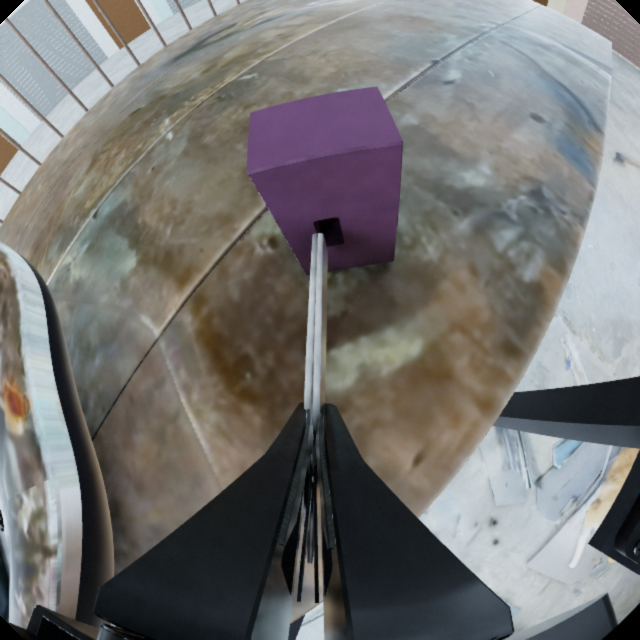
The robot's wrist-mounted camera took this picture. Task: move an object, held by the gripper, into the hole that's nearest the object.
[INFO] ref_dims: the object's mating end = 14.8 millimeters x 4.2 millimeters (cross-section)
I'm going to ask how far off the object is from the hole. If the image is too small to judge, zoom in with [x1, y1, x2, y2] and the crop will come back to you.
[230, 190, 450, 410]
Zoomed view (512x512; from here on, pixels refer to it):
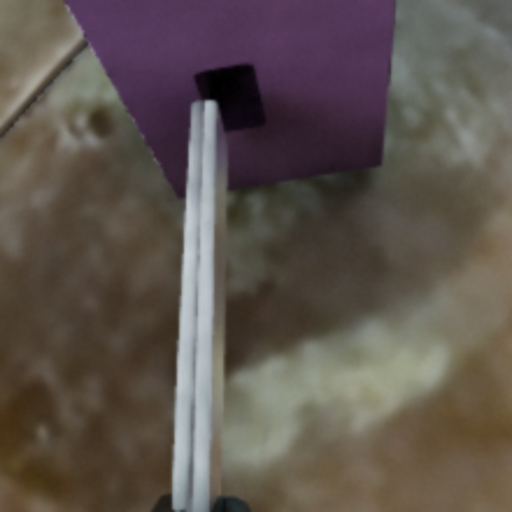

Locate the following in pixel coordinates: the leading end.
[210, 122]

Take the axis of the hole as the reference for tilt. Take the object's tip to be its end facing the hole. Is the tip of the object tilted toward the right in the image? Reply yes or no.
yes

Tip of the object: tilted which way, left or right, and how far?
8° to the right

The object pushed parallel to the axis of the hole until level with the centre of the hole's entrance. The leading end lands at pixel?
[208, 103]

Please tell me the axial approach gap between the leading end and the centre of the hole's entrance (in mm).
4 mm

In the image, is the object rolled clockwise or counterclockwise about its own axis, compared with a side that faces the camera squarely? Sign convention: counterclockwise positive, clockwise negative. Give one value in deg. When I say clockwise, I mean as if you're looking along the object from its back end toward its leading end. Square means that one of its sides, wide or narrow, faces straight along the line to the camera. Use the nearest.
9

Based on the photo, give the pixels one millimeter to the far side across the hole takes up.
3.2

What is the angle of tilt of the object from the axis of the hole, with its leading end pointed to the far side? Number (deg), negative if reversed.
0

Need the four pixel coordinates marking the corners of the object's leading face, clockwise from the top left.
[191, 99], [217, 97], [228, 143], [204, 144]

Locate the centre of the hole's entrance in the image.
[232, 100]

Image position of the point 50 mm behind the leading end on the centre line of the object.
[199, 437]

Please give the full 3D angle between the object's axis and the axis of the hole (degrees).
8 deg
